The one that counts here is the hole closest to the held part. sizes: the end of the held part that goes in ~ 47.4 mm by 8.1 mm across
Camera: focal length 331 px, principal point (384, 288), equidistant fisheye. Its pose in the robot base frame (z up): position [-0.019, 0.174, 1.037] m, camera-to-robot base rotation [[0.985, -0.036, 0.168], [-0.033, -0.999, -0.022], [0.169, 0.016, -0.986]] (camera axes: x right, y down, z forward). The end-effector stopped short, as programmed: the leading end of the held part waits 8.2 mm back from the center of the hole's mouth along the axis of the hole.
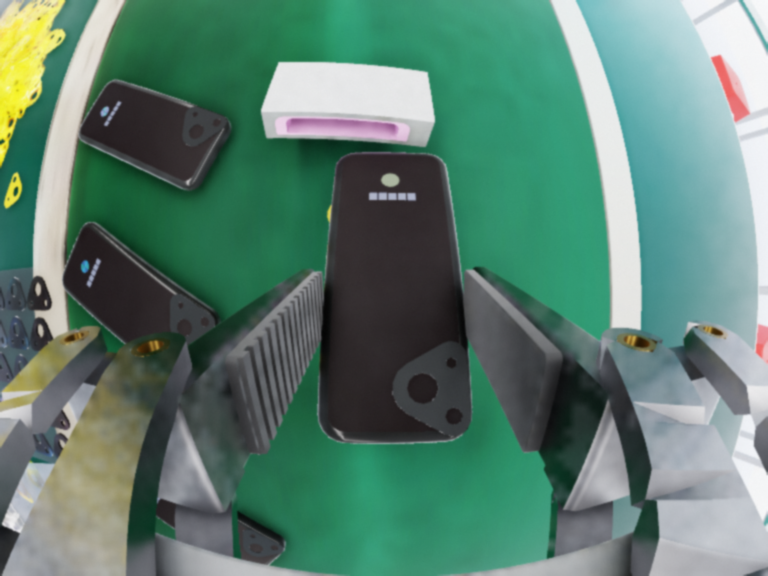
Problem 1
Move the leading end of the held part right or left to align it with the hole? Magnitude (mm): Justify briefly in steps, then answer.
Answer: Leading end at (390, 156), hole at (342, 127)
Gap along the axis ≈ 8.2 mm
Pushed straight in, it lands at (390, 143)
Its miss has a component of 49.1 px right
Scale that way ≈ 2.26 px/mm
Offset = 49.1 / 2.26 = 21.7 mm
=> Left, 21.7 mm
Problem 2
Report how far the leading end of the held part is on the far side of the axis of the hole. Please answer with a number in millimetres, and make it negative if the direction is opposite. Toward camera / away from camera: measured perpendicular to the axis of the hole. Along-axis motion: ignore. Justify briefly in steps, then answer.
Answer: Leading end at (390, 156), hole at (342, 127)
Gap along the axis ≈ 8.2 mm
Pushed straight in, it lands at (390, 143)
Its miss has a component of 14.7 px to the far side
Scale that way ≈ 1.55 px/mm
Offset = 14.7 / 1.55 = 9.5 mm
=> 9.5
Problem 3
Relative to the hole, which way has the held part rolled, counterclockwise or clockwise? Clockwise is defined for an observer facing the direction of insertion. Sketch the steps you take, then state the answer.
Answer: Across its leading end, its midline runs from (346, 156) to (435, 157)
Matched to the hole, that would run from (345, 152) to (434, 161)
So it's rolled about 7° counterclockwise
=> Counterclockwise
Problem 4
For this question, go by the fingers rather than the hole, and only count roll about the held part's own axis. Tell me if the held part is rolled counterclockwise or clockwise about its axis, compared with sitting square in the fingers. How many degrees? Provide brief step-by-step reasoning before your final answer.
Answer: Across its leading end, its midline runs from (346, 156) to (435, 157)
Square in the fingers, that would run from (346, 158) to (435, 156)
So it's rolled about 2° clockwise
=> Clockwise, 2°
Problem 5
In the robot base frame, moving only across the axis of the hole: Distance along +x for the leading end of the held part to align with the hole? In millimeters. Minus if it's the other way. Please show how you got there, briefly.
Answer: Move right ≈ -21.7 mm, along [0.99, -0.05, 0.10]
Move to the far side ≈ -9.5 mm, along [0.08, -0.34, -0.94]
x: -21.7 × 0.99 + -9.5 × 0.08 = -22.2 mm
=> -22.2
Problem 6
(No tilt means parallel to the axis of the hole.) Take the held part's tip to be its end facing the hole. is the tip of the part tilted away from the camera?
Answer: yes
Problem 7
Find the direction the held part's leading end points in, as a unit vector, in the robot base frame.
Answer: [0.09, 0.91, -0.41]
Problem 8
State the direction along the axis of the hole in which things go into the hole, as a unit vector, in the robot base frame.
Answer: [0.09, 0.94, -0.33]
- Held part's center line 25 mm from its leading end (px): (391, 199)
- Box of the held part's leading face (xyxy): [345, 150, 436, 163]
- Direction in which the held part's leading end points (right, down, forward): [-0.01, -0.92, 0.40]
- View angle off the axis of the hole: 44°
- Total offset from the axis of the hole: 23.7 mm
